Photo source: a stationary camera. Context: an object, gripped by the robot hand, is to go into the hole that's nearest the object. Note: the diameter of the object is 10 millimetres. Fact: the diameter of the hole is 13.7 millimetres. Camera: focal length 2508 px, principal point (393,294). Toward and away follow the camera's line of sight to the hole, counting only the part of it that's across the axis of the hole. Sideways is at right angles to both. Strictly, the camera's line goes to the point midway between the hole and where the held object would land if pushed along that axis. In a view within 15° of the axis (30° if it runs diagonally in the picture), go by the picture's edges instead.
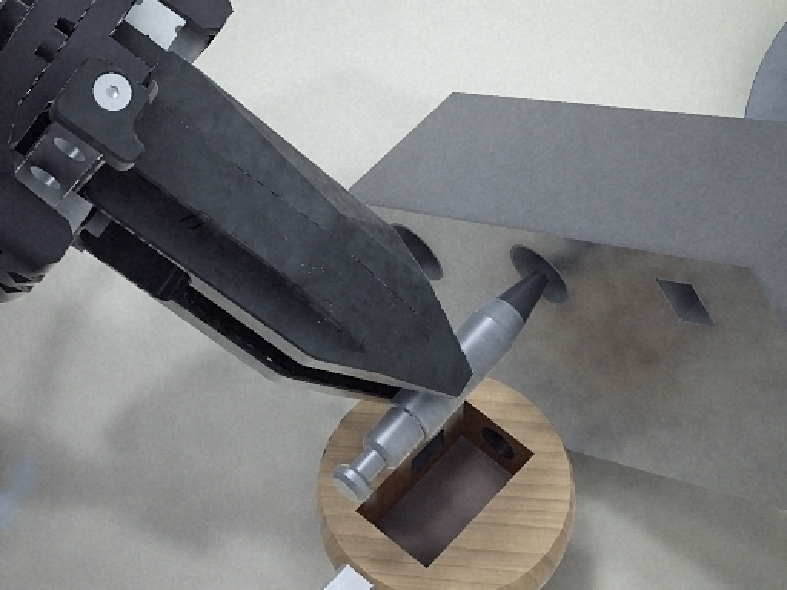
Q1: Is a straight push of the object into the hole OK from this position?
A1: Not yet. Swing the object's rear end 2° up in the image, pivoting on its leading end. Then slide it straight in.
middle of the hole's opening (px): (540,275)
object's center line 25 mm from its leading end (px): (457,368)
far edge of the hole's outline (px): (530,285)
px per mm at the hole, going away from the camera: 2.1
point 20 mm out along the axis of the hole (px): (469,344)
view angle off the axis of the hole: 66°
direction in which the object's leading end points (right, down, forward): [0.64, -0.68, 0.35]
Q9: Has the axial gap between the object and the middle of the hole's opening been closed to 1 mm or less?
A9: yes
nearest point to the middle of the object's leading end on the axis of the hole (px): (539,276)
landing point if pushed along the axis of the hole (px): (542,276)
